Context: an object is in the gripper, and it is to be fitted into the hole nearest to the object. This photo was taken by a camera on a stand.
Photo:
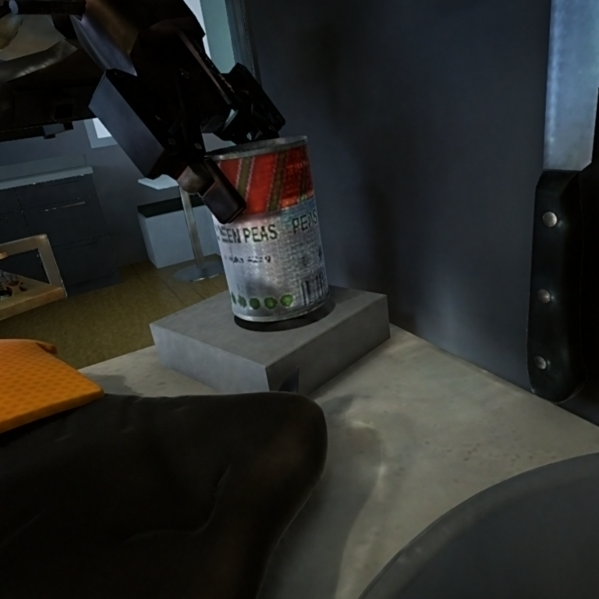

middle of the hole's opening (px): [284, 309]
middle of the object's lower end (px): [281, 299]
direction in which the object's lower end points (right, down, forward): [0.16, 0.91, 0.38]
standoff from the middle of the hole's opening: 3.1 mm
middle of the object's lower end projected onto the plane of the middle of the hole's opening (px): [281, 303]
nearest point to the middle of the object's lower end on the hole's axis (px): [284, 305]
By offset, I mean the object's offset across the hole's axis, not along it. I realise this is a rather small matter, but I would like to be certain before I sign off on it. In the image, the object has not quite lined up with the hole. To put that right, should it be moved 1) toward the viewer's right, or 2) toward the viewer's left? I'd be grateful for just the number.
1
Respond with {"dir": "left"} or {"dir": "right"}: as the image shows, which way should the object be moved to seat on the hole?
{"dir": "right"}
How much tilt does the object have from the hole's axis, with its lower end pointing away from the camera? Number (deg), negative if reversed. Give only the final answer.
+1
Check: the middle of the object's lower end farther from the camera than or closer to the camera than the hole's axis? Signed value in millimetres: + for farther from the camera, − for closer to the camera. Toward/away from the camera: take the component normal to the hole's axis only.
+12.4
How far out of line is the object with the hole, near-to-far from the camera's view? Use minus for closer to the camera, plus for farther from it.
+12.4 mm
